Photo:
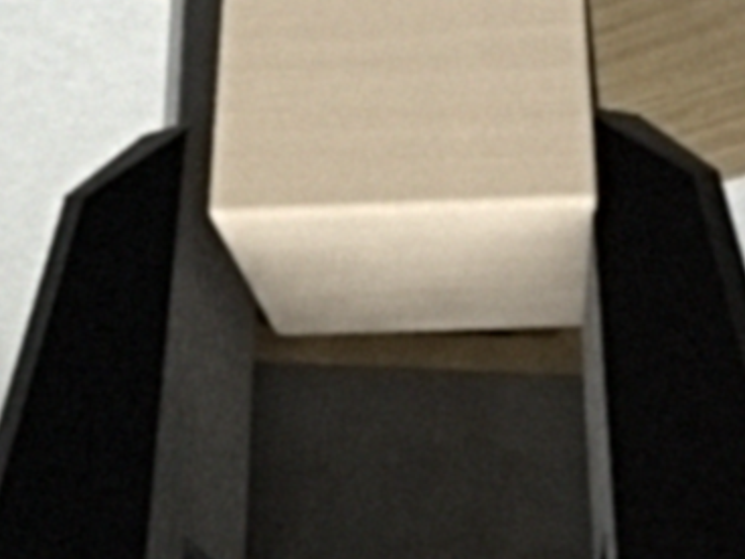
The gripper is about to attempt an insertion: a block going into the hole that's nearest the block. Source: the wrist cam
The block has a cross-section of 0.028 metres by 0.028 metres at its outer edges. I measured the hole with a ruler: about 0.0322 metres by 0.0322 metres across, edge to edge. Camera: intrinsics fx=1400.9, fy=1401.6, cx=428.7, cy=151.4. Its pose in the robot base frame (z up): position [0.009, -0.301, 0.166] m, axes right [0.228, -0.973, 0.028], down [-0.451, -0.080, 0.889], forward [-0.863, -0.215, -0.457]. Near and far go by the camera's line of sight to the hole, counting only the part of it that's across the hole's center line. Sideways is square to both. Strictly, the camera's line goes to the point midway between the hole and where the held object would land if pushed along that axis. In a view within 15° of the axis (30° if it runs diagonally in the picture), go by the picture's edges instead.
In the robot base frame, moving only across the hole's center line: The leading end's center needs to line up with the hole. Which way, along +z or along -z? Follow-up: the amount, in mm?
8.7 mm -z

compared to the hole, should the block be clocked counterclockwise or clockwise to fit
counterclockwise

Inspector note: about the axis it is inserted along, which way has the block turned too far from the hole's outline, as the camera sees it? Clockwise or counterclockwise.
clockwise

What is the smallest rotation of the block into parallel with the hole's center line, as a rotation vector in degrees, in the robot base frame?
[0, 2, -18]

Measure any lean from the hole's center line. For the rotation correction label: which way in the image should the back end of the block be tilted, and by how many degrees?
Right, 15.2°

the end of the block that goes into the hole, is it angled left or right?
right

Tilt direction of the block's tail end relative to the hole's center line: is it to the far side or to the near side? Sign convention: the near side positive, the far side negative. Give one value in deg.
+9.5

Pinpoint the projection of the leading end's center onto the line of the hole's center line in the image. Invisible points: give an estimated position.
(448, 110)

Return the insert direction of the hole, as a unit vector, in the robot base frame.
[-1.00, 0.00, 0.00]

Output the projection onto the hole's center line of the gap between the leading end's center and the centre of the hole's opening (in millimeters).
18.3

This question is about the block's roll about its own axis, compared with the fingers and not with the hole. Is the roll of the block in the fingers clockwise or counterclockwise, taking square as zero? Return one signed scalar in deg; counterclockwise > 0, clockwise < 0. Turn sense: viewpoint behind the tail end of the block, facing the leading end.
-0.1

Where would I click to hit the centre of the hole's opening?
(407, 191)

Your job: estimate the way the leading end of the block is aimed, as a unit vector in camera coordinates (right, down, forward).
[0.08, 0.43, 0.90]

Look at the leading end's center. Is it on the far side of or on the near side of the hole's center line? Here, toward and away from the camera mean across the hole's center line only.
near side

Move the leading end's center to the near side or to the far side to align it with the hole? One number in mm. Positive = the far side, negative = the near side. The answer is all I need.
+8.8

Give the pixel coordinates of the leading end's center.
(429, 189)

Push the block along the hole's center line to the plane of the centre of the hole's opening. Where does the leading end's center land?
(389, 263)

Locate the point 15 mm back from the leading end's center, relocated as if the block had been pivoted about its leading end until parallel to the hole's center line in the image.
(469, 113)

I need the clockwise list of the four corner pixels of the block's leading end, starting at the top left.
(287, 65), (571, 52), (587, 327), (275, 337)

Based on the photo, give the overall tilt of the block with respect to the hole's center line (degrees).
17.8
